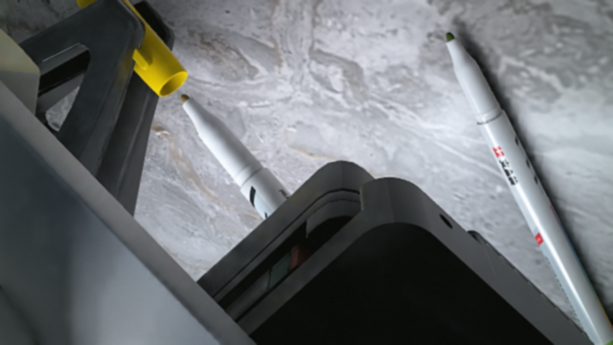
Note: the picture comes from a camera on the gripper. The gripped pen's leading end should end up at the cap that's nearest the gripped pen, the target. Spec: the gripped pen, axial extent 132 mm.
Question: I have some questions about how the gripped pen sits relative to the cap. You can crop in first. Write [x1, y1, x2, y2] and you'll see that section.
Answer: [130, 60, 260, 190]
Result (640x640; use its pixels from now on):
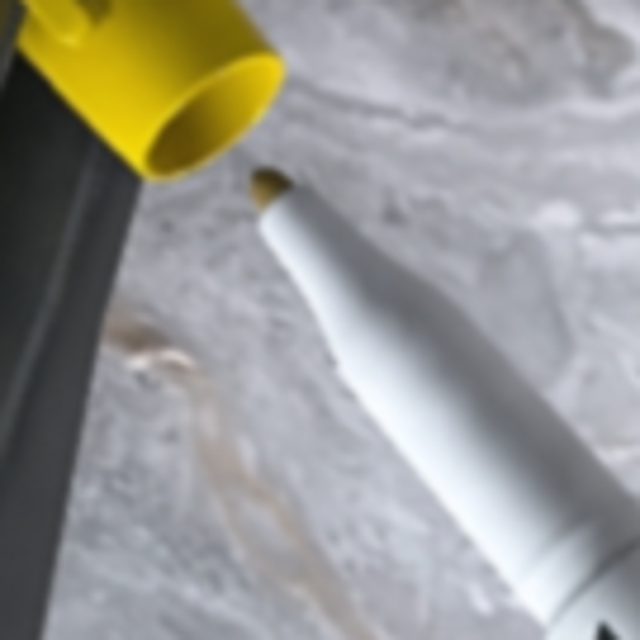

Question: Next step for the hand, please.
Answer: Move the gripped pen 6 mm away from the camera. Then guide it straight in.
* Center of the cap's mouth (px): (213, 117)
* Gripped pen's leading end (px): (255, 171)
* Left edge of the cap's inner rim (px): (152, 170)
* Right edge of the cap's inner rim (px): (275, 65)
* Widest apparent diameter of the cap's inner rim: 159 px
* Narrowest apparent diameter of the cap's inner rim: 58 px
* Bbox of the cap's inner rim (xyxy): [150, 61, 277, 174]
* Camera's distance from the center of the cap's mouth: 21.5 cm
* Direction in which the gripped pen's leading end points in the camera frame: [-0.65, -0.74, 0.17]
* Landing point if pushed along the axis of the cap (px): (185, 91)
